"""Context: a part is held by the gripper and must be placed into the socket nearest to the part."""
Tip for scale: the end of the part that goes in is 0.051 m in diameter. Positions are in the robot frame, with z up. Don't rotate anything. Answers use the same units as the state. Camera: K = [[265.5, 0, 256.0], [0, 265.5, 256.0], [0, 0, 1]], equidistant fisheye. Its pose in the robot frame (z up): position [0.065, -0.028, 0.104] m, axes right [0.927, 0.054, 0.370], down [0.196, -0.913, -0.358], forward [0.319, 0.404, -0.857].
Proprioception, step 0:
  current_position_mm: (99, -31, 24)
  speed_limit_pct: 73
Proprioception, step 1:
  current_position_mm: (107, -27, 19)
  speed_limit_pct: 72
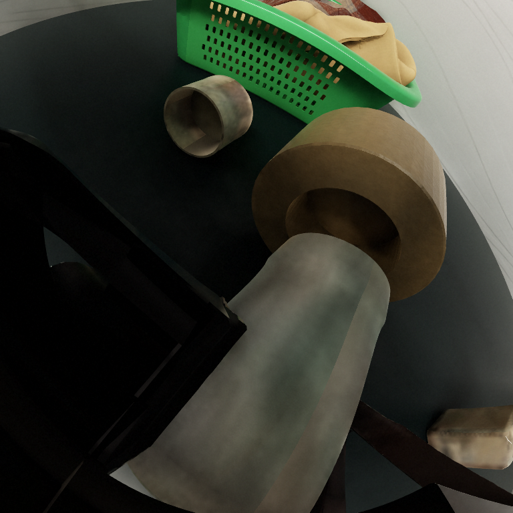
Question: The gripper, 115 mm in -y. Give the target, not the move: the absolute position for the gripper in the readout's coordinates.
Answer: (107, -142, 19)
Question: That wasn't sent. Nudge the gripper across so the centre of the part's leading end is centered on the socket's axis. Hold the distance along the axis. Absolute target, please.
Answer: (104, -25, 17)
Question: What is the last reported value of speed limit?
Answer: 72%
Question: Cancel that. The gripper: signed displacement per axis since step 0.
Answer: (8, 4, -5)
